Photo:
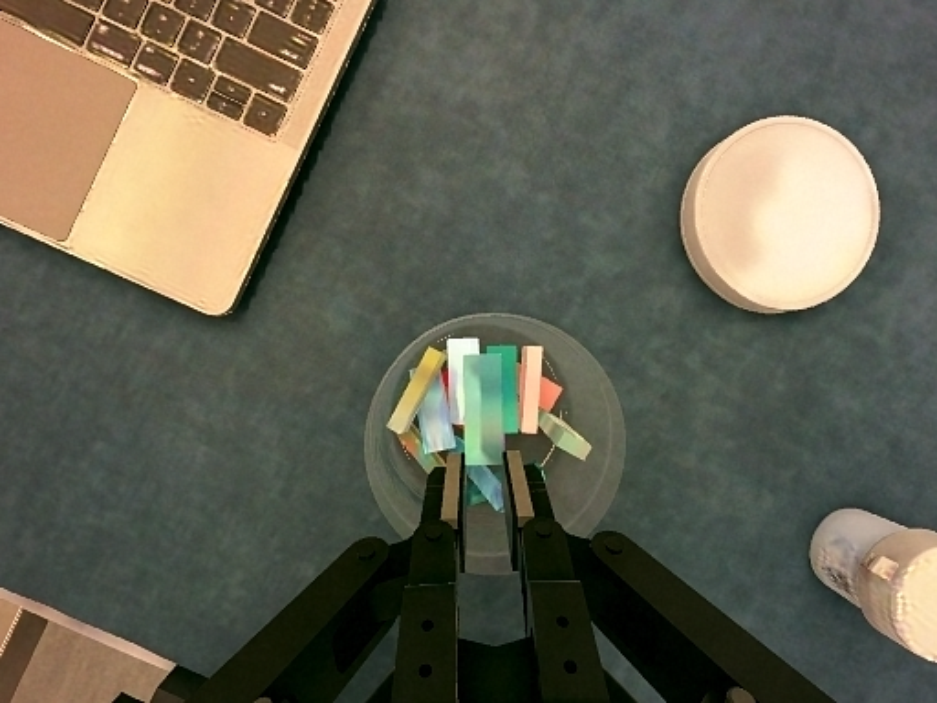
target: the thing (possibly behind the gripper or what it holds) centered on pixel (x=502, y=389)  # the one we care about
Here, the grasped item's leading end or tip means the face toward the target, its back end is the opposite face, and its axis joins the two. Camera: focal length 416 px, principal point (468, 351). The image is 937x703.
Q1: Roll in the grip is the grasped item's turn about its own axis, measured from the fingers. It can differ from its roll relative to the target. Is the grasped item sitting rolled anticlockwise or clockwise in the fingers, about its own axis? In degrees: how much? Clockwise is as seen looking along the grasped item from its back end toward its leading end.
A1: clockwise, 1°
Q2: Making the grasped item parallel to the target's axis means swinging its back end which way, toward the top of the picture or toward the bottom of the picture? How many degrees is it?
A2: Unclear from this view: somewhere between 17° up and 11° down. A closer look or another angle would help.
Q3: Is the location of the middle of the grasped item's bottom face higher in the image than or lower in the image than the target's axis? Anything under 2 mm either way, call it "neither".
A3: lower
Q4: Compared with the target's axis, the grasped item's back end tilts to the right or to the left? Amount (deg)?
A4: Hard to tell from this view: somewhere between 26° left and 3° right. I'd look again from closer, or from another side.
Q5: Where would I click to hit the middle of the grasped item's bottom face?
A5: (482, 407)
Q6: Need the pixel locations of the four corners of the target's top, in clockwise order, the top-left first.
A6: (486, 345), (517, 345), (518, 433), (488, 434)
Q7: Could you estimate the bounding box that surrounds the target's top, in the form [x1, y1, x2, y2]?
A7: [486, 345, 518, 434]
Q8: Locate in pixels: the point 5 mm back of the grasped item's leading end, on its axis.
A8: (483, 408)
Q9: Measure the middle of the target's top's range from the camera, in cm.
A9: 20.1 cm
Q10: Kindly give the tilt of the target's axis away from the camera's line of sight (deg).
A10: 10°
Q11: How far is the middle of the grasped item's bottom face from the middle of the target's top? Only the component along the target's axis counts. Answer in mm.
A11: Can't tell exactly when looking along the axis: roughly 29 to 50 mm. A look from the side would help.
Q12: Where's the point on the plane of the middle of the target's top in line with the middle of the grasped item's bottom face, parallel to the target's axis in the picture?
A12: (476, 397)
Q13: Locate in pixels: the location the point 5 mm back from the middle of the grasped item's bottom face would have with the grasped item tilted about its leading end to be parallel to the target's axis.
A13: (483, 409)
